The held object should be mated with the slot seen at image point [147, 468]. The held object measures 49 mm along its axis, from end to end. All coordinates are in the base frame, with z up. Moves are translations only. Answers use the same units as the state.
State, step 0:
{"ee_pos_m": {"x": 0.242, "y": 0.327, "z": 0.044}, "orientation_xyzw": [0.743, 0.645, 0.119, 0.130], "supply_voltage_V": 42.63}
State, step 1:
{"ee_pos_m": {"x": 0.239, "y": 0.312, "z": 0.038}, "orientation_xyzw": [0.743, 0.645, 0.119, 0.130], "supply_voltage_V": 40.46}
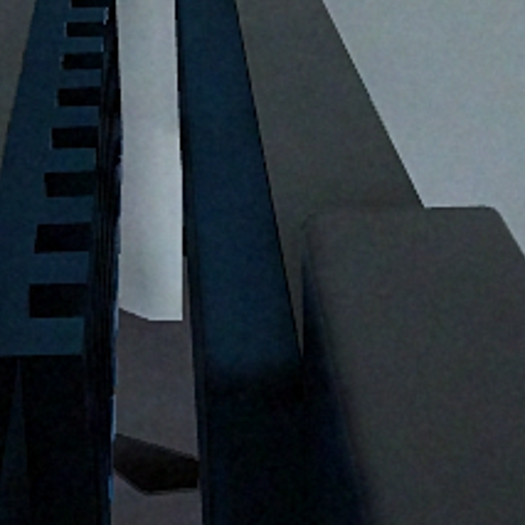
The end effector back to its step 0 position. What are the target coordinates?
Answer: {"x": 0.242, "y": 0.327, "z": 0.044}
